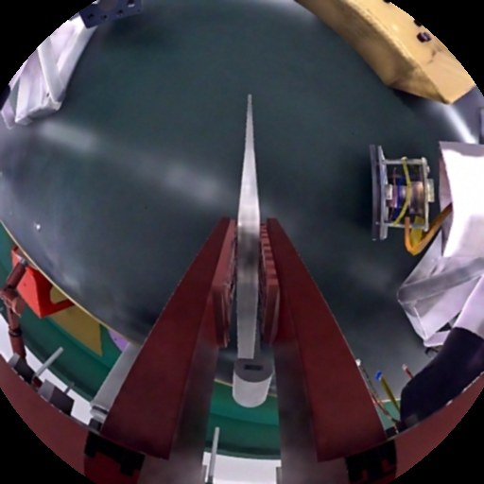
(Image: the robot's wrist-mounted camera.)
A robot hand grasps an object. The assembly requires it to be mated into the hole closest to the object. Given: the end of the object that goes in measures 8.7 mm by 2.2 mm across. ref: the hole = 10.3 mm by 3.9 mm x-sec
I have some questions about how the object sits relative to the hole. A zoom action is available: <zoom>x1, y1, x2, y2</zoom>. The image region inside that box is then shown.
<zoom>210, 300, 310, 400</zoom>
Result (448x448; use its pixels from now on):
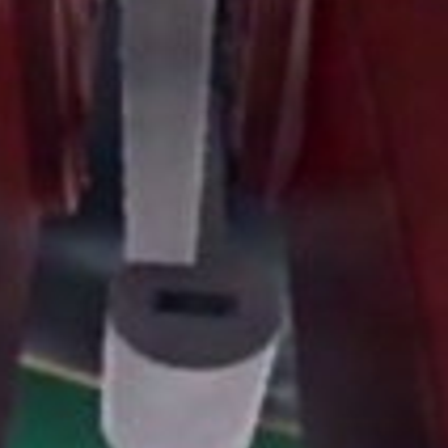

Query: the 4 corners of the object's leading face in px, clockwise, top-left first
x=127, y=248, x=194, y=252, x=194, y=264, x=125, y=260

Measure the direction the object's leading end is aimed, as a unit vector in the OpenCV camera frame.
[-0.02, 0.96, 0.28]

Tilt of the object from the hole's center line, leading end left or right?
right

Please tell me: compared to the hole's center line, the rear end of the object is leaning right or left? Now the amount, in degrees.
left, 2 degrees

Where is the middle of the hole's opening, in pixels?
x=195, y=303

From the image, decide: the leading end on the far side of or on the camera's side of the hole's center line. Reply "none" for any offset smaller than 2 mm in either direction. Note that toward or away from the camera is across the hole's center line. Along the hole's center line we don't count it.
camera's side

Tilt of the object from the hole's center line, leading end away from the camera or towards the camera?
away

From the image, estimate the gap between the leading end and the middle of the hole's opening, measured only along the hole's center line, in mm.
12.6 mm

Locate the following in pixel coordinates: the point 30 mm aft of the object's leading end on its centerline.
x=167, y=75

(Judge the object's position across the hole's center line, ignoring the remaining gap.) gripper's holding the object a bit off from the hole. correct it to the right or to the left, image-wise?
to the right

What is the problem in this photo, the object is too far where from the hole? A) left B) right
A
